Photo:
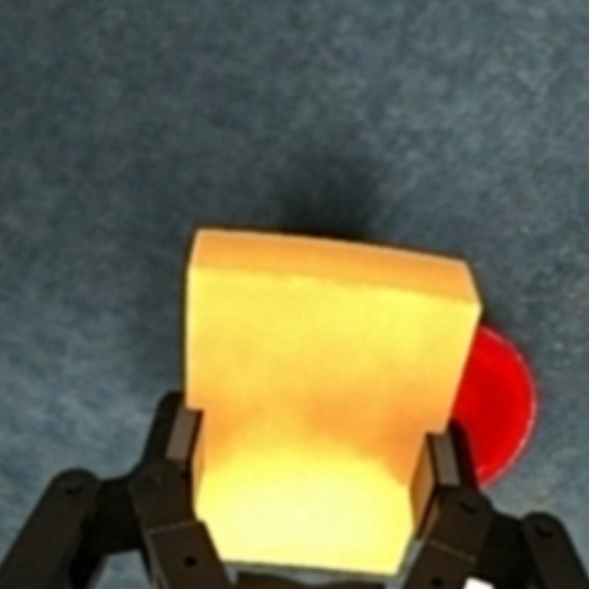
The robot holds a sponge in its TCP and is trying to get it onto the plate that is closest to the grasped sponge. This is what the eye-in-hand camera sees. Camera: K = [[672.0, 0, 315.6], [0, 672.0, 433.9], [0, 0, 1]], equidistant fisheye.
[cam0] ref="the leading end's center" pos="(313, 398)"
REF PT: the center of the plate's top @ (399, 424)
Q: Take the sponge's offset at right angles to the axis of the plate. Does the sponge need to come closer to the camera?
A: No.
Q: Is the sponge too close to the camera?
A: Yes.
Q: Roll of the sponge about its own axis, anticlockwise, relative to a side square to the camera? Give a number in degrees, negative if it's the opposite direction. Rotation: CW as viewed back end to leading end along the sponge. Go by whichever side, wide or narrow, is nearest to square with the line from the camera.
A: -4.5
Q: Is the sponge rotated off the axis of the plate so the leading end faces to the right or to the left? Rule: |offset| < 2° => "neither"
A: neither
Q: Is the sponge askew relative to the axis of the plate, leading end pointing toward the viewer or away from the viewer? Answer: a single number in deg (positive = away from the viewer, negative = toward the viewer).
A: 3.5
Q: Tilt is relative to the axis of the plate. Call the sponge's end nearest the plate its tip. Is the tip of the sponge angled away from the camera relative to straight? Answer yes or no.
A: yes
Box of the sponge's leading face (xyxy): [197, 227, 467, 523]
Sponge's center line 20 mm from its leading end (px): (312, 443)
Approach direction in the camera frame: [0.01, -0.70, 0.72]
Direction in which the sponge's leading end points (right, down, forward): [0.02, -0.65, 0.76]
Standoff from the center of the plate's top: 21.7 mm
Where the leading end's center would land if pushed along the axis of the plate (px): (314, 353)
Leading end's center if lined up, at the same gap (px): (404, 469)
